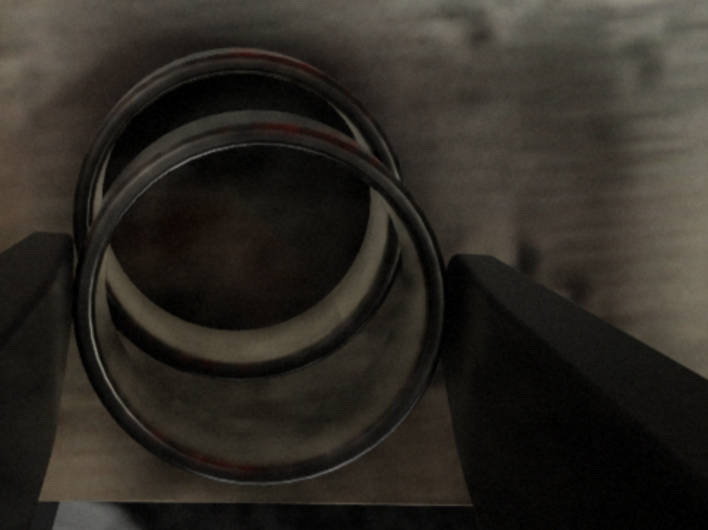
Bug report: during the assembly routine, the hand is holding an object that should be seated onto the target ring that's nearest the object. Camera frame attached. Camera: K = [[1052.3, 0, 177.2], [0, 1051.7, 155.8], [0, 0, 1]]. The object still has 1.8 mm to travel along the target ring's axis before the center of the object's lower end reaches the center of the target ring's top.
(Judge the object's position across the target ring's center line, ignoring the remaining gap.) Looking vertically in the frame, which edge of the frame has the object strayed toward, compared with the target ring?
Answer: The bottom edge
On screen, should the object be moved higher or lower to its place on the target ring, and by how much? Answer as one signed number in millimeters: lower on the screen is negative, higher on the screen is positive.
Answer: +6.0 mm
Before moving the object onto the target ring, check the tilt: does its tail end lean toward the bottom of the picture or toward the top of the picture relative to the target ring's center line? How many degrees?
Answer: 1° down
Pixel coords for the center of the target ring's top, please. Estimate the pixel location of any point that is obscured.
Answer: [240, 221]
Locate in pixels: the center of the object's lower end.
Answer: [253, 278]
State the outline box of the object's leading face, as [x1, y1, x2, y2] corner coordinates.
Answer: [83, 109, 423, 438]
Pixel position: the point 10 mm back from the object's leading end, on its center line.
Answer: [259, 305]
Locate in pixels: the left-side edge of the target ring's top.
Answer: [70, 221]
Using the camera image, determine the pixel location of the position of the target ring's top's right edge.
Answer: [411, 222]
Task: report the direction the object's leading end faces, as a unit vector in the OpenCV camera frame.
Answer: [0.01, -0.16, 0.99]
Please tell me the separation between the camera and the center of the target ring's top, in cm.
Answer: 11.9 cm
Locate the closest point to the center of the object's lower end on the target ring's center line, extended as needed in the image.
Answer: [240, 225]
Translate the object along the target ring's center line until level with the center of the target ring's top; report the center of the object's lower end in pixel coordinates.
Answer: [252, 274]
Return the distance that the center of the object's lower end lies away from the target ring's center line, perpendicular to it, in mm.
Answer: 6.2
